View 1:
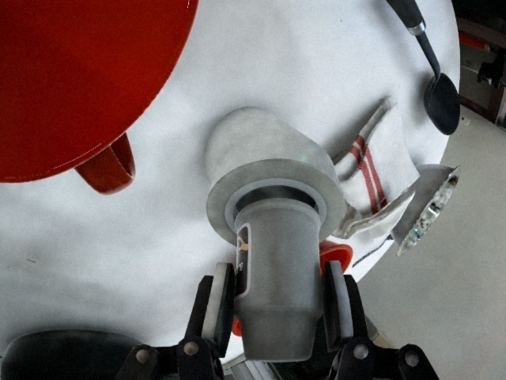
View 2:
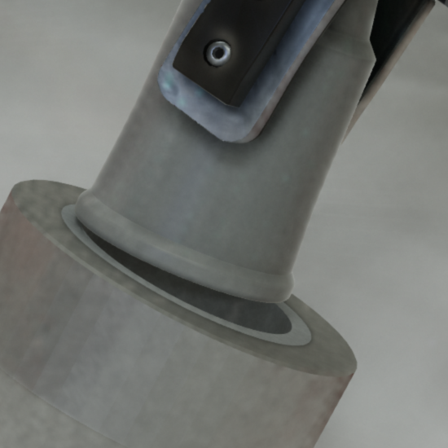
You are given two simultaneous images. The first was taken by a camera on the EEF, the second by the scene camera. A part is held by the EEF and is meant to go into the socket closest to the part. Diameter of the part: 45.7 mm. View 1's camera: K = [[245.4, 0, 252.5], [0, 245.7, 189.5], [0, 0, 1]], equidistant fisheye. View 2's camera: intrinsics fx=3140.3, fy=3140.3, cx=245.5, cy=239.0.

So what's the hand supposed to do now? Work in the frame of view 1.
Swing the part's back end 5 degrees to the near side, pivoting on its leading end. Move the part 0.8 mm left and 2.6 mm to the near side. Then guide it straight in.
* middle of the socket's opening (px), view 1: (276, 217)
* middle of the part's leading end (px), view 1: (277, 223)
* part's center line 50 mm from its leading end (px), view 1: (279, 315)
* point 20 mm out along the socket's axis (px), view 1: (276, 248)
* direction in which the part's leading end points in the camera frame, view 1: [0.04, -0.73, 0.68]
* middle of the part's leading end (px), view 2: (179, 257)
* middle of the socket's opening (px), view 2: (187, 273)
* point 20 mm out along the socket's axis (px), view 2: (234, 184)
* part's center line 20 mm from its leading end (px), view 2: (220, 163)
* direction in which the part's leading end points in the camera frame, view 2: [-0.39, 0.91, 0.16]
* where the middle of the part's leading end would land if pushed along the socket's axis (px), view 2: (174, 267)
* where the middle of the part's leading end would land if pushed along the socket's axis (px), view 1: (277, 220)

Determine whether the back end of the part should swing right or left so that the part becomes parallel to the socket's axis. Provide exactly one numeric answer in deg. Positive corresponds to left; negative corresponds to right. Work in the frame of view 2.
-5
